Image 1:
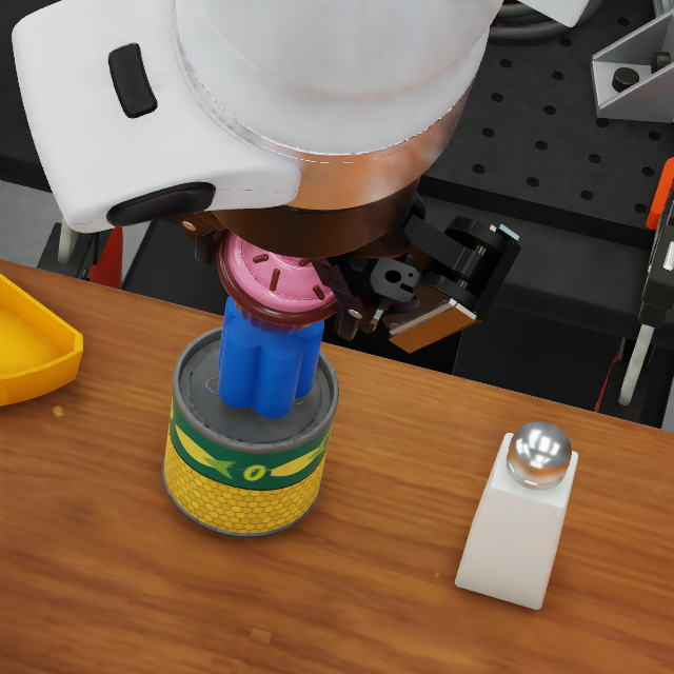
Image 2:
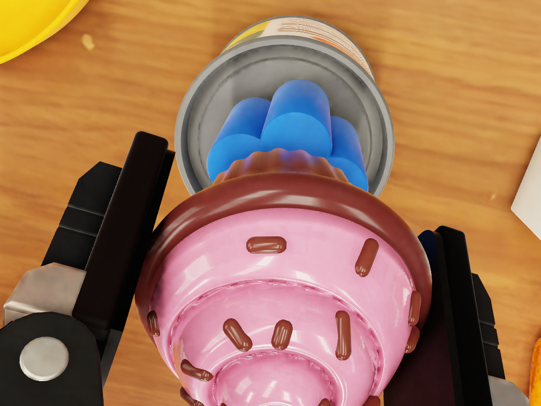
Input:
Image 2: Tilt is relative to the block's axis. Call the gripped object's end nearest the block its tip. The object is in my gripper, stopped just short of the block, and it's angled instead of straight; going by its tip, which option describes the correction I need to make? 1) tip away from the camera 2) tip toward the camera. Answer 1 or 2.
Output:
1
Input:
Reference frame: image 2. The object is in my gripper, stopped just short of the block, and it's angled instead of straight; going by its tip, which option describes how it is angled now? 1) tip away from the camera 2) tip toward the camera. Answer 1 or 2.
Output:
2
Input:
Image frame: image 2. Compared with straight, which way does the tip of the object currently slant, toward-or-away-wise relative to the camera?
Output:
Toward the camera
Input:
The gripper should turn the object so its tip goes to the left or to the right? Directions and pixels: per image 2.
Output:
So the tip goes to the right.
